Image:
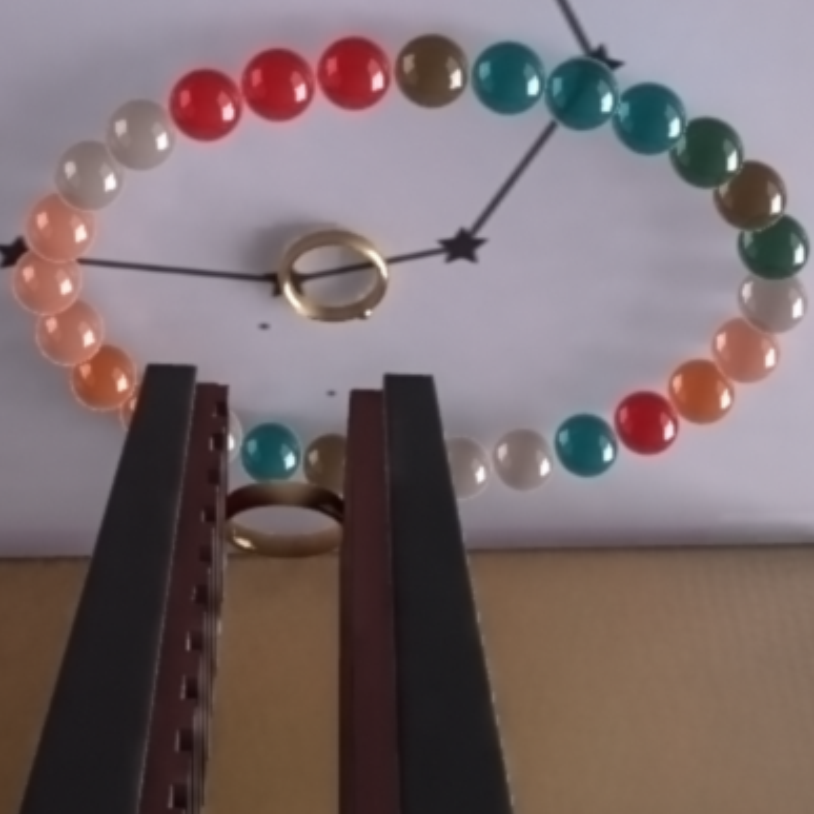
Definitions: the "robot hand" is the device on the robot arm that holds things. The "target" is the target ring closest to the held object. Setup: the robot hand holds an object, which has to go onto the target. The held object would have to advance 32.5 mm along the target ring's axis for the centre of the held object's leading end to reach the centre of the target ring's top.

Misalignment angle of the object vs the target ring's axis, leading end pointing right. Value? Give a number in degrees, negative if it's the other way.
1.2
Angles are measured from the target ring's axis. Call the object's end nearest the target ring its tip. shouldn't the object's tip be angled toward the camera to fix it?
no
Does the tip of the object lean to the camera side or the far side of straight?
It leans to the camera side, by 15.7°.
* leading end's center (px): [281, 509]
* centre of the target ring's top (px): [335, 285]
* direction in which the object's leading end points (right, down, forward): [0.02, -0.75, 0.66]
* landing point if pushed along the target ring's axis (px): [288, 284]
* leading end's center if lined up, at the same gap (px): [337, 510]
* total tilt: 15.7°
